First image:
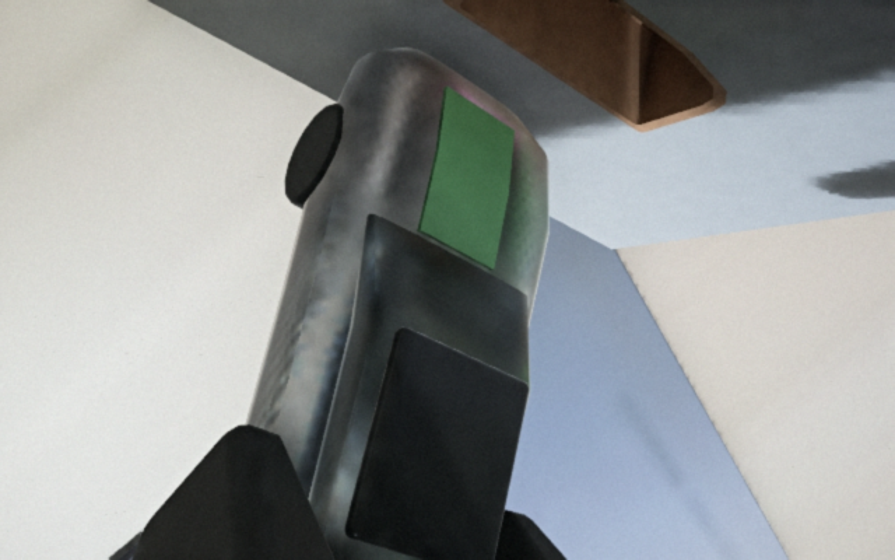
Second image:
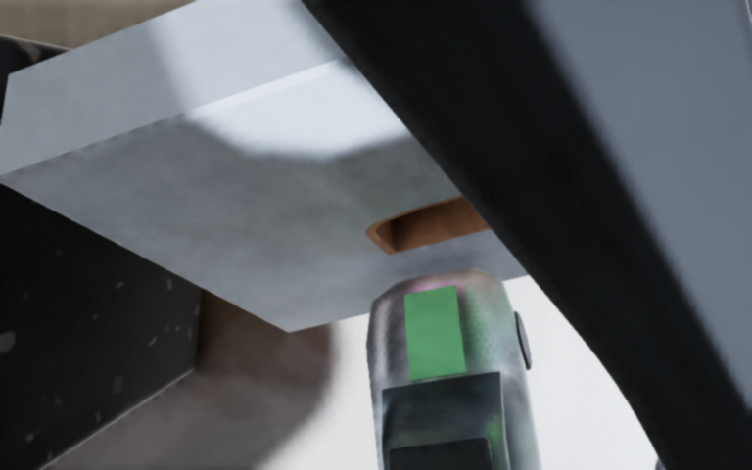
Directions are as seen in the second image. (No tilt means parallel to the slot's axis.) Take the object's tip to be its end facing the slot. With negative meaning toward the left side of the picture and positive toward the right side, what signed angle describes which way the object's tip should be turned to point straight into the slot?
-3°

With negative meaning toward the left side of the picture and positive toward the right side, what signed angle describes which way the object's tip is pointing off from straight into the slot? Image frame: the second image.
+3°

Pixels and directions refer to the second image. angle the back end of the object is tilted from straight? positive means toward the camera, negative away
+2°

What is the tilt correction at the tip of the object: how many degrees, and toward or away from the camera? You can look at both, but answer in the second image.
2° toward the camera

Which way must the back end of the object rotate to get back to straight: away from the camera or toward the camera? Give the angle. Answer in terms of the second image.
Away from the camera, 2°

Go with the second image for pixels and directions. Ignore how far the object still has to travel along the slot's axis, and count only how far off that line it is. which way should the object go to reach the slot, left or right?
right

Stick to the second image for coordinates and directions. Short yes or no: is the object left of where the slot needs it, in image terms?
Yes

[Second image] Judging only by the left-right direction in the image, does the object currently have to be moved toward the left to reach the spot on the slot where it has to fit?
No

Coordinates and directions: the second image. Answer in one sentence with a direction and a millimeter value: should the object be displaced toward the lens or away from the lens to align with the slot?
It should be displaced 11 mm toward the lens.

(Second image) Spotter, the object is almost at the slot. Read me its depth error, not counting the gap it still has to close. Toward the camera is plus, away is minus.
-11 mm

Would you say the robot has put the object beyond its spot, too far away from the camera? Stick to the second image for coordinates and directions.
Yes
